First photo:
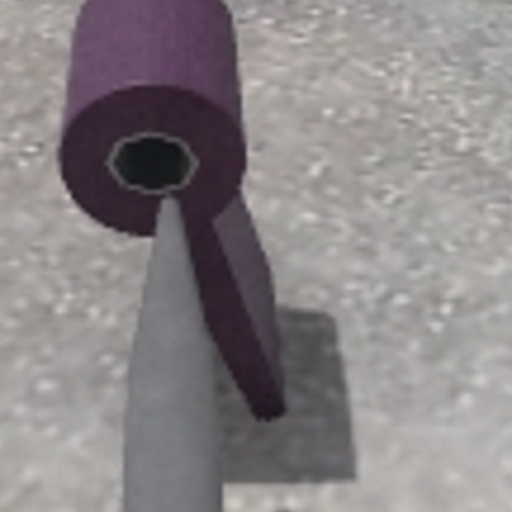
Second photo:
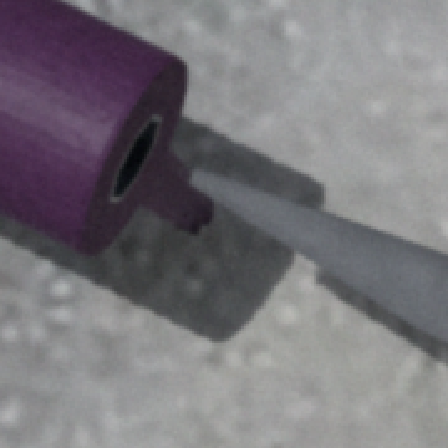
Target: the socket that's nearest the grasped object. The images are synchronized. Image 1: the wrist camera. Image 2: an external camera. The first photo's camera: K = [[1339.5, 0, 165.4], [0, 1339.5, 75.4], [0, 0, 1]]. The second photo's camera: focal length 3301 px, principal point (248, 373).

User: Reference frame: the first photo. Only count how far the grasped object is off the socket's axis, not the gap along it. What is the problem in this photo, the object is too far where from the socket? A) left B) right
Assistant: B
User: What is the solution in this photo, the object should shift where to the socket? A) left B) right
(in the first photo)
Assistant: A
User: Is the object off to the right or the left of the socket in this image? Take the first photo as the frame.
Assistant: The right
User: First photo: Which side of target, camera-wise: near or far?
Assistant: Far.
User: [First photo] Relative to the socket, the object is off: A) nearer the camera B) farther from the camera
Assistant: B
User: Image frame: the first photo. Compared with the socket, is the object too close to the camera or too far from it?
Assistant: Too far
